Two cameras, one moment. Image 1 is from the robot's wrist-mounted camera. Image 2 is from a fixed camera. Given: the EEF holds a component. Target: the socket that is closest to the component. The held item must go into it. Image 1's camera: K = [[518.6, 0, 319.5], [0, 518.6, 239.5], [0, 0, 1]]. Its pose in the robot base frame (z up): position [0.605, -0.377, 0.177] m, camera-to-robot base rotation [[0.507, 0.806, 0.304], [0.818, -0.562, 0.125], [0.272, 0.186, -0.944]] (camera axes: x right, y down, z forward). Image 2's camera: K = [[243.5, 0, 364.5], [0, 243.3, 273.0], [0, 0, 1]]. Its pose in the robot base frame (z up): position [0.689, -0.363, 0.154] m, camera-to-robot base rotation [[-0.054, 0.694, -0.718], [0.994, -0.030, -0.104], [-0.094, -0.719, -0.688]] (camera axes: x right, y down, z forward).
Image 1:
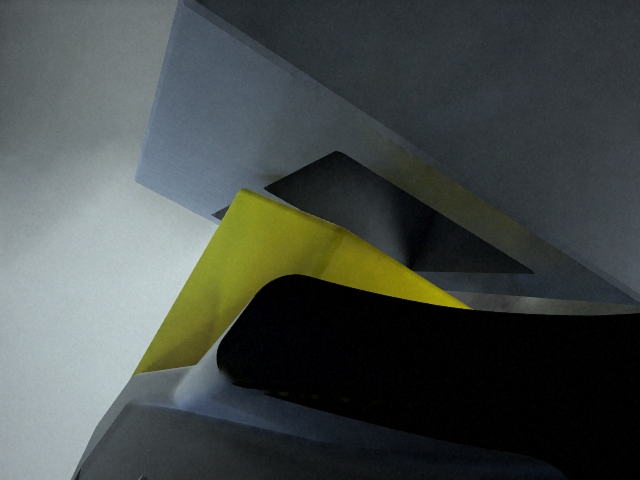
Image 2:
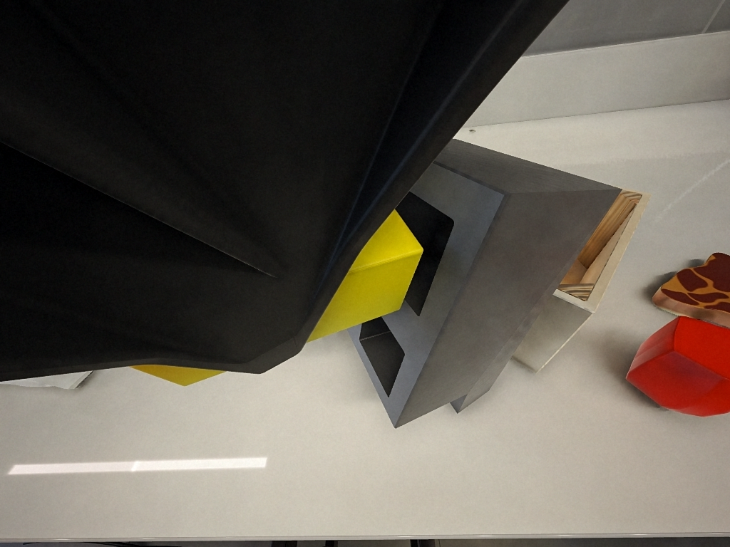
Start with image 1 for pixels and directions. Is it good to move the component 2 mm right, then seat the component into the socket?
No. Swing the component's back end 5 degrees right and 9 degrees to the near side, pivoting on its leading end. Roll it 15 degrees counterclockwise, as seen from its back end. Then make that move, and push it straight in.
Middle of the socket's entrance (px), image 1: (382, 225)
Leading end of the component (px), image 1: (360, 249)
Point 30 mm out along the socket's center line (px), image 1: (294, 427)
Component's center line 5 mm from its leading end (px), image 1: (343, 280)
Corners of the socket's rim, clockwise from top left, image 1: (262, 188), (337, 149), (538, 274), (409, 271)
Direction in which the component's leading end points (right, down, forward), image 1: [0.49, -0.87, 0.04]
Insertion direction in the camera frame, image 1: [0.41, -0.89, 0.21]
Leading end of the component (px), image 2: (387, 246)
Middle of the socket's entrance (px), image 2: (403, 245)
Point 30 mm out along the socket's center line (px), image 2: (301, 259)
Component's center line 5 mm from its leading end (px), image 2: (371, 250)
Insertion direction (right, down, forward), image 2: [0.90, -0.16, 0.40]
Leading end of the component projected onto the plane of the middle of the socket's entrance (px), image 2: (400, 244)
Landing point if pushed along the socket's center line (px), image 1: (372, 221)
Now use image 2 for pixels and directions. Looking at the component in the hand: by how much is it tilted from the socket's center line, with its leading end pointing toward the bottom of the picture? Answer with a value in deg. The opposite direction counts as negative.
-8
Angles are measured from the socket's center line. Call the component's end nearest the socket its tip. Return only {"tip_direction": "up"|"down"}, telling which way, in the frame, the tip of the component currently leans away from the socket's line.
{"tip_direction": "up"}
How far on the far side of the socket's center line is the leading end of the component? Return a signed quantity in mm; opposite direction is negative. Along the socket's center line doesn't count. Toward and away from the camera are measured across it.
2
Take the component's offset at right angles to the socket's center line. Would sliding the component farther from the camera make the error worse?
Yes
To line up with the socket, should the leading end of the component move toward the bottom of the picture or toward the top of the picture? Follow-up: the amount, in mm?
0 mm
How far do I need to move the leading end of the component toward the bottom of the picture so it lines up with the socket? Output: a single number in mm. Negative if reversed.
0
